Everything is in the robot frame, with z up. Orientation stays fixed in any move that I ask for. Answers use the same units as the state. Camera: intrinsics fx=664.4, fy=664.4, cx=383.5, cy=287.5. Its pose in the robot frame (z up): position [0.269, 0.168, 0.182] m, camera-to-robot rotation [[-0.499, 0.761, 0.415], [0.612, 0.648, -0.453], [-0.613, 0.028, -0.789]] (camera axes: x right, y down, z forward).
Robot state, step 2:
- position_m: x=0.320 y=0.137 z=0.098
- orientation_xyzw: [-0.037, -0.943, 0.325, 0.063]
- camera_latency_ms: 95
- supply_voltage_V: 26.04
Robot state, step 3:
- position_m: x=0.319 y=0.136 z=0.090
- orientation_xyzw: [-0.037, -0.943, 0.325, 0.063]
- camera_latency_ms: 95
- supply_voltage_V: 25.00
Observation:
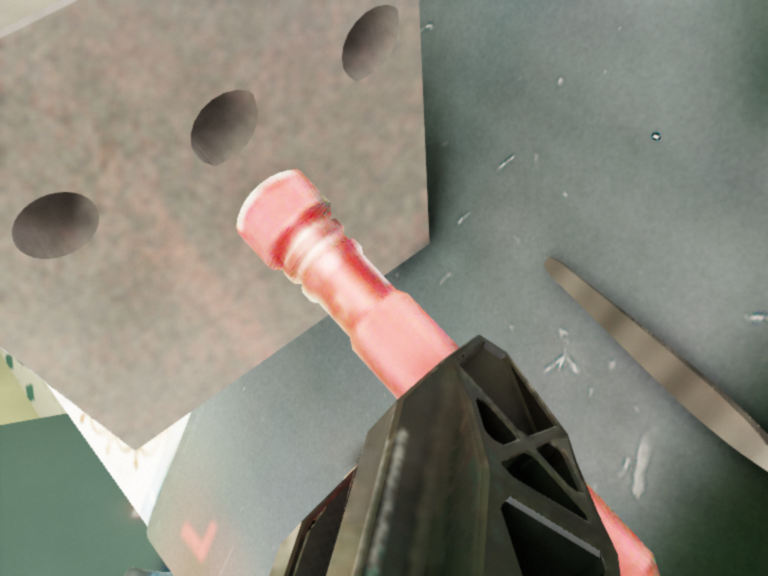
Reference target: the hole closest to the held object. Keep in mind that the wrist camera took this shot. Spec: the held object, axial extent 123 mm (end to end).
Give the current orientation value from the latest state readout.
[-0.037, -0.943, 0.325, 0.063]

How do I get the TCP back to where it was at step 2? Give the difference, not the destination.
x=0.001 y=0.001 z=0.008

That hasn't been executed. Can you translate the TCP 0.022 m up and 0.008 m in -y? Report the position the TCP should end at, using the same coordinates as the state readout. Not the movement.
x=0.319 y=0.128 z=0.112

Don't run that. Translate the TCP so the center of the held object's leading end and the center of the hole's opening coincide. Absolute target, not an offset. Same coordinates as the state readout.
x=0.318 y=0.113 z=0.084
